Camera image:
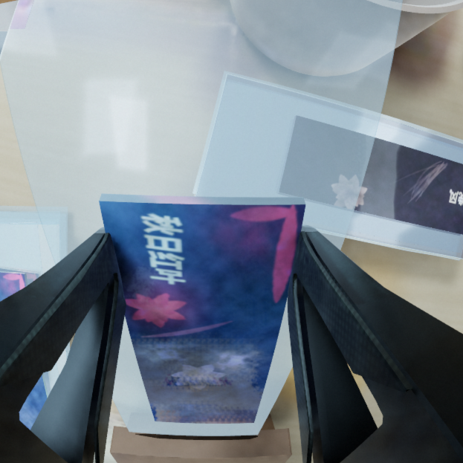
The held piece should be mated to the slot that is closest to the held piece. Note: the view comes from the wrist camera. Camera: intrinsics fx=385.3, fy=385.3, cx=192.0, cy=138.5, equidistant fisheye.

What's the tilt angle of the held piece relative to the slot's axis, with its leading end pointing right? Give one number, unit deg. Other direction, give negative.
0

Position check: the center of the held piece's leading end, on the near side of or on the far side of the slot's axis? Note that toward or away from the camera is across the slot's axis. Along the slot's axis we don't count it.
near side

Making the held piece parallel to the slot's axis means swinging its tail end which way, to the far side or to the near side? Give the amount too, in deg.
0 degrees

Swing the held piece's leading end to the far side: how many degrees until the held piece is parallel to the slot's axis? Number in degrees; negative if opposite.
0
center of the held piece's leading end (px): (193, 435)
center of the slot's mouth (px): (196, 437)
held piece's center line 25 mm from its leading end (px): (193, 421)
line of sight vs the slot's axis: 18 degrees
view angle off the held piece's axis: 18 degrees
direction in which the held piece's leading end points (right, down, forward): [0.00, 0.88, 0.48]
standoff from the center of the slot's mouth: 18.3 mm
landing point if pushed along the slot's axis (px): (193, 444)
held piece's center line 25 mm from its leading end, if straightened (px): (193, 421)
